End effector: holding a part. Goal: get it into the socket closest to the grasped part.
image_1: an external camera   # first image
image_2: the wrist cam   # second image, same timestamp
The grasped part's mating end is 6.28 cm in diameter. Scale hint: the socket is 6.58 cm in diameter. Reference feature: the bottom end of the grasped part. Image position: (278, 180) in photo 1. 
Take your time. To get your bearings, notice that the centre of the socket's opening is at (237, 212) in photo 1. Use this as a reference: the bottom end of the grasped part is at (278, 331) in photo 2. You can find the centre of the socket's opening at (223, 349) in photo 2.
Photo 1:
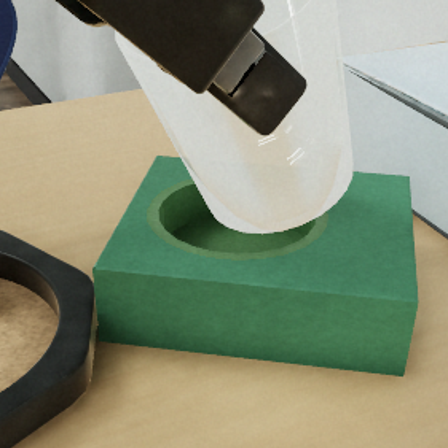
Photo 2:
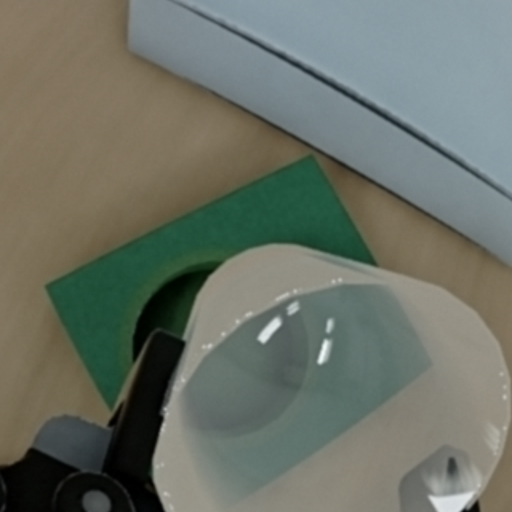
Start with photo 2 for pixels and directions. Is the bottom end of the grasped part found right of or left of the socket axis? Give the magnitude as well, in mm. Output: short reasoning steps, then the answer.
Leading end at (278, 331), socket at (223, 349)
Gap along the axis ≈ 17.7 mm
Pushed straight in, it lands at (265, 333)
Its miss has a component of 41.9 px right
Scale that way ≈ 2.66 px/mm
Offset = 41.9 / 2.66 = 15.8 mm
Answer: 15.8 mm right
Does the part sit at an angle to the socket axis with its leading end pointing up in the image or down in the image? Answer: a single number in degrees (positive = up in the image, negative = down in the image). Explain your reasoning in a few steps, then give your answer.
Leading end at (278, 331)
50 mm back along its center line: (312, 393)
If it were straight, that would be at (335, 319)
The difference has a component of 73.3 px down in the image
At about 4.04 px/mm, that's 73.3 / 4.04 = 18.1 mm
Its tail end leans asin(18.1 / 50) = 21° that way, so its leading end points up in the image
Answer: 21
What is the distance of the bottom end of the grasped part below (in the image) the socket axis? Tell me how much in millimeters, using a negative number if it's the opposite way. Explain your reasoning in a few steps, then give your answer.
Leading end at (278, 331), socket at (223, 349)
Gap along the axis ≈ 17.7 mm
Pushed straight in, it lands at (265, 333)
Its miss has a component of 16.9 px up in the image
Scale that way ≈ 2.69 px/mm
Offset = 16.9 / 2.69 = 6.3 mm
Answer: -6.3
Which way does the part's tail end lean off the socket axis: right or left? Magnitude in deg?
5 degrees left
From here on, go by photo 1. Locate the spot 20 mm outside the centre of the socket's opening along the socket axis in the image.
(238, 168)
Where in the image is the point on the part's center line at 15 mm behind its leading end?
(269, 151)
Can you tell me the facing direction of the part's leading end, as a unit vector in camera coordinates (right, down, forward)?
[0.30, 0.63, 0.72]
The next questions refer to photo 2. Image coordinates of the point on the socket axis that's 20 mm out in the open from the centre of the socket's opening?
(233, 348)
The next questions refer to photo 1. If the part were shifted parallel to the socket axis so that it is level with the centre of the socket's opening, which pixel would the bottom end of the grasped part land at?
(276, 219)
